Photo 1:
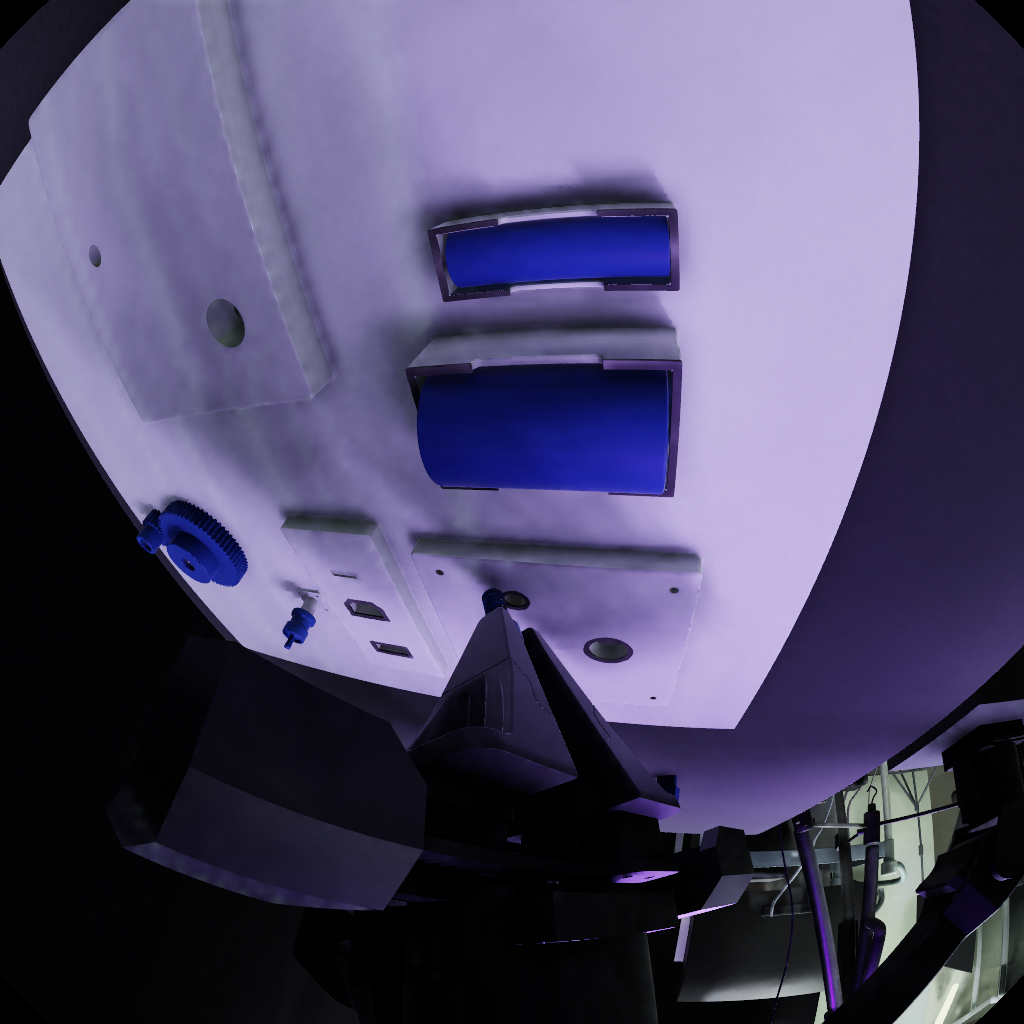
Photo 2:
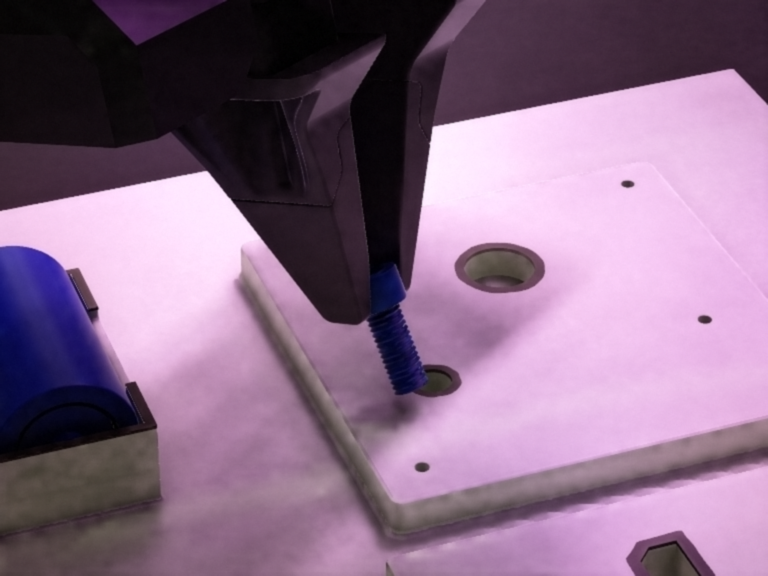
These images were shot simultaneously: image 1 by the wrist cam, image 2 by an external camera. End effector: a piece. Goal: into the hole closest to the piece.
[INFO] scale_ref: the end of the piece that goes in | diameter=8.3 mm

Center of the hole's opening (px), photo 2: (432, 380)
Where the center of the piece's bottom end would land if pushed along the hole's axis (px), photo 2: (411, 404)
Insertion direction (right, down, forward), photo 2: [0.00, 0.83, 0.56]
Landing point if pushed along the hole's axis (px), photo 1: (495, 587)
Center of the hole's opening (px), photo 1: (514, 600)
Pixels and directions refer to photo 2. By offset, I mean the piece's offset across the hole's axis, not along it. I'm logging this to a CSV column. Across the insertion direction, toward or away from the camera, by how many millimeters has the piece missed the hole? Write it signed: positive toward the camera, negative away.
9.1
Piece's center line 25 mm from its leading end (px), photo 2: (372, 286)
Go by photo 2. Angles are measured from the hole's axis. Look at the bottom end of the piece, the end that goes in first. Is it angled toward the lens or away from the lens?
toward
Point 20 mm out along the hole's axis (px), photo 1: (502, 642)
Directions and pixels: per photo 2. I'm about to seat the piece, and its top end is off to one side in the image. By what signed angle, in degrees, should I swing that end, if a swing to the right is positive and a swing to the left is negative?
21°
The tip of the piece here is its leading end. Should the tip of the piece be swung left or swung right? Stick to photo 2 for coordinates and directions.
It should be swung left.
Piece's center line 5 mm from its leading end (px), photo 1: (494, 604)
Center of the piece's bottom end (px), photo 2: (411, 387)
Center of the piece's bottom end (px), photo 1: (492, 596)
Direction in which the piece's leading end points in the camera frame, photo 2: [0.35, 0.91, 0.21]
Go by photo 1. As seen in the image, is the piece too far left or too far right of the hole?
Too far left
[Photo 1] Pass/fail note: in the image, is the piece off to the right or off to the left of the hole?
Off to the left
